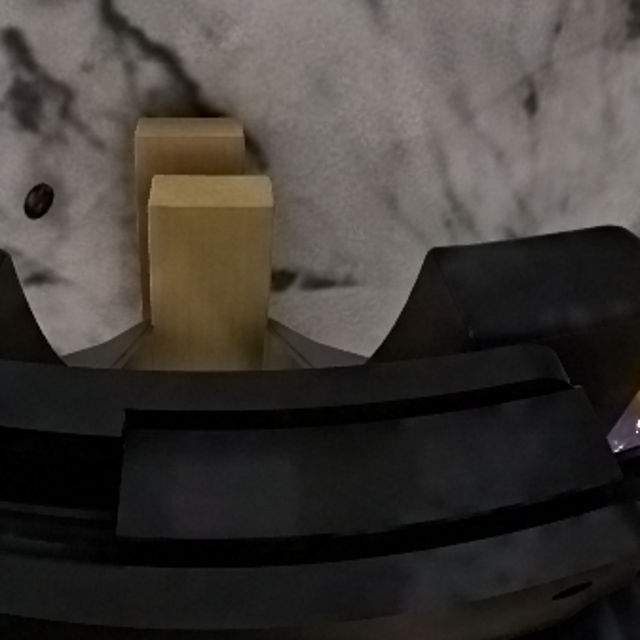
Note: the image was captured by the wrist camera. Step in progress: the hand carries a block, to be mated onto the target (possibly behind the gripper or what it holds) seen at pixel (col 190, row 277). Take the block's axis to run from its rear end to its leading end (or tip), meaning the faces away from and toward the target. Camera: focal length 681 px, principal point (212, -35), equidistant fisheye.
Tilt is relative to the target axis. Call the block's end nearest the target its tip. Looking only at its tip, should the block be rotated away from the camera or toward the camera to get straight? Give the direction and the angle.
Away from the camera, 3°
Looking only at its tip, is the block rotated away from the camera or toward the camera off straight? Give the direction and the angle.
Toward the camera, 3°
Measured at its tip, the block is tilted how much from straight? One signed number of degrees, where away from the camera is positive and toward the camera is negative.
-3°
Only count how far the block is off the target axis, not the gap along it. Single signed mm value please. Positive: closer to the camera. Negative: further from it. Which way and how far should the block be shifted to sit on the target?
5.5
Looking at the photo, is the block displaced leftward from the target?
No
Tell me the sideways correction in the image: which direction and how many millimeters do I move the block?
Left, 4.4 mm
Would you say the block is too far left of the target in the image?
No
